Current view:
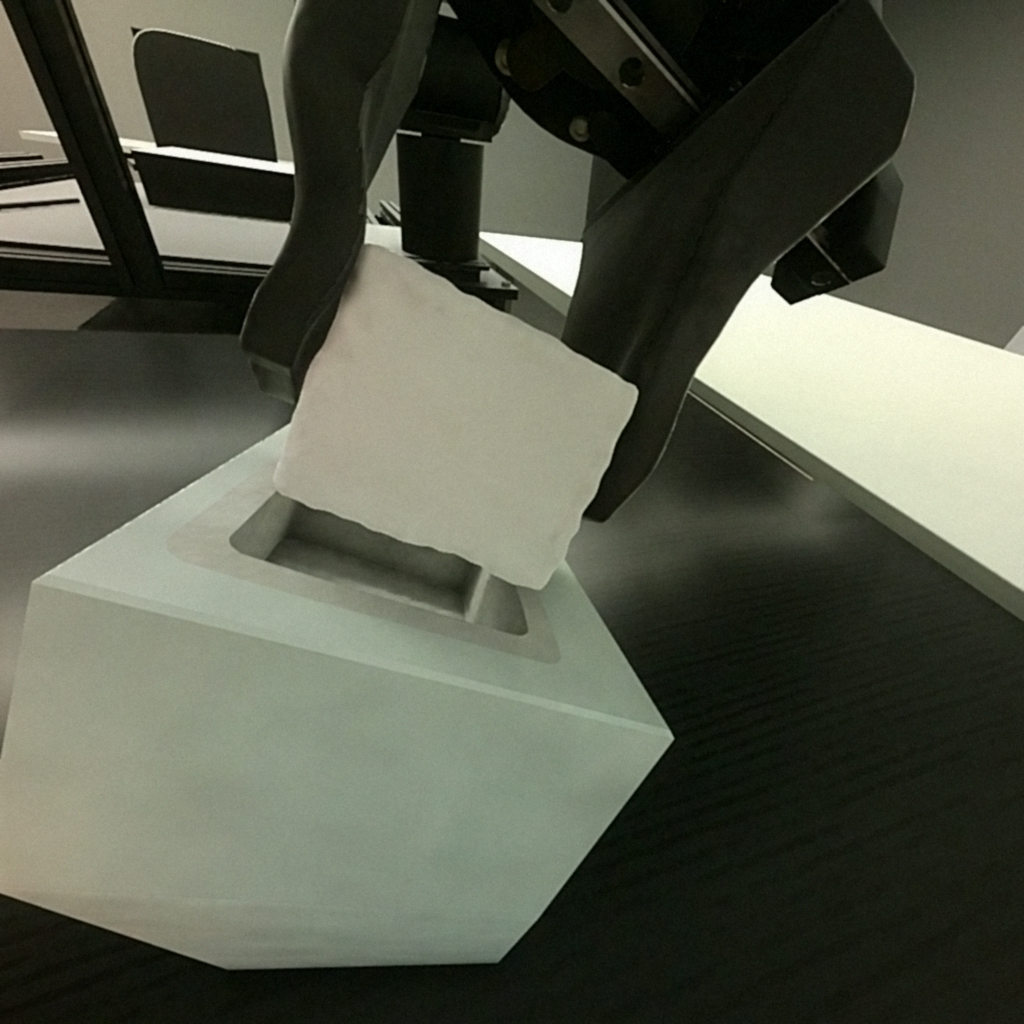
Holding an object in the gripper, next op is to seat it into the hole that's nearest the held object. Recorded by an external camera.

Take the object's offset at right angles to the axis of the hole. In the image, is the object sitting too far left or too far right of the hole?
Right
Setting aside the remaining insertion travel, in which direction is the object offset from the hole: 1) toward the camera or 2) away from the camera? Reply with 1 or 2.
1
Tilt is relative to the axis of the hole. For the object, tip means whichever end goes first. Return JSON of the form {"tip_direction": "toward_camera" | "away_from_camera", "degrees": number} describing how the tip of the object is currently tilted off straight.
{"tip_direction": "toward_camera", "degrees": 5}
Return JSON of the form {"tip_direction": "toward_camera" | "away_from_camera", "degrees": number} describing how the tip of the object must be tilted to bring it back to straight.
{"tip_direction": "away_from_camera", "degrees": 5}
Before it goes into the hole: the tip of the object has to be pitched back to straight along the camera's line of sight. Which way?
Away from the lens
